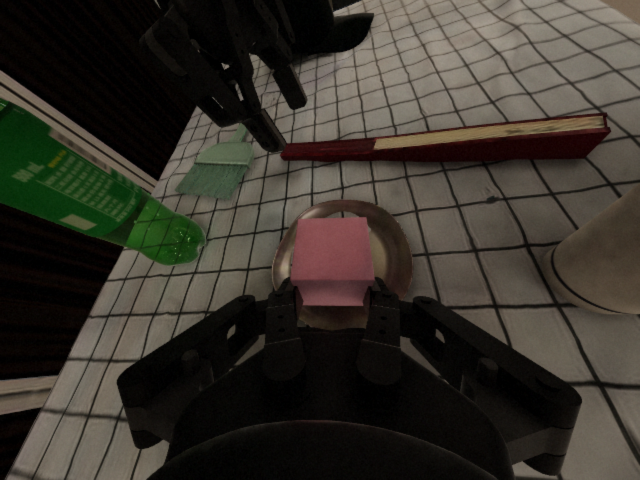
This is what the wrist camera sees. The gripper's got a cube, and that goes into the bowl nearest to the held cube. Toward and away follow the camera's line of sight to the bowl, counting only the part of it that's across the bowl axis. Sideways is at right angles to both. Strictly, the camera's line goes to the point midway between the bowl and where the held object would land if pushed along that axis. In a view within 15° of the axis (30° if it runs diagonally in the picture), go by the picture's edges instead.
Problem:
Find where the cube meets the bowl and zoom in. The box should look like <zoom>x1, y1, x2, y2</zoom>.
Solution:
<zoom>200, 130, 550, 480</zoom>
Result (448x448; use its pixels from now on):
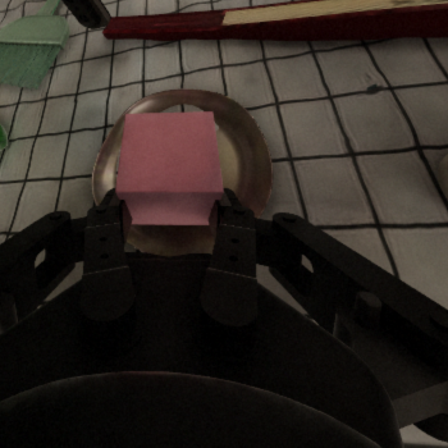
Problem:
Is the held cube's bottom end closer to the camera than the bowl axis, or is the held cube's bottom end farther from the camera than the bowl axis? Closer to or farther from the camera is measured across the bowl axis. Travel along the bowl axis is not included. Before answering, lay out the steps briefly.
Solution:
Bottom at (169, 188), bowl at (173, 160)
Gap along the axis ≈ 13.7 mm
Pushed straight in, it lands at (173, 193)
Its miss has a component of 28.4 px closer to the camera
Scale that way ≈ 1.26 px/mm
Offset = 28.4 / 1.26 = 22.5 mm
Answer: Closer
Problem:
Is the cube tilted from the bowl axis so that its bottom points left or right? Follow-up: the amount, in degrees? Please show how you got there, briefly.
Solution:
Bottom at (169, 188)
50 mm back along its center line: (168, 146)
If it were straight, that would be at (149, 159)
The difference has a component of 23.2 px right
At about 1.94 px/mm, that's 23.2 / 1.94 = 12.0 mm
Its back end leans asin(12.0 / 50) = 14° that way, so its bottom points left
Answer: 14° left
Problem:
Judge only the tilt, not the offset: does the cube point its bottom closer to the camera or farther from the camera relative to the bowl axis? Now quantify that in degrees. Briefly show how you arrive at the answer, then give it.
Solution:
Bottom at (169, 188)
50 mm back along its center line: (168, 146)
If it were straight, that would be at (149, 159)
The difference has a component of 2.6 px farther from the camera
At about 1.72 px/mm, that's 2.6 / 1.72 = 1.5 mm
Its back end leans asin(1.5 / 50) = 2° that way, so its bottom points closer to the camera
Answer: 2° closer
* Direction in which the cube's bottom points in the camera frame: [0.06, 0.58, 0.81]
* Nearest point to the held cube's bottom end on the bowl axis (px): (169, 153)
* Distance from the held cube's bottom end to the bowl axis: 25.6 mm
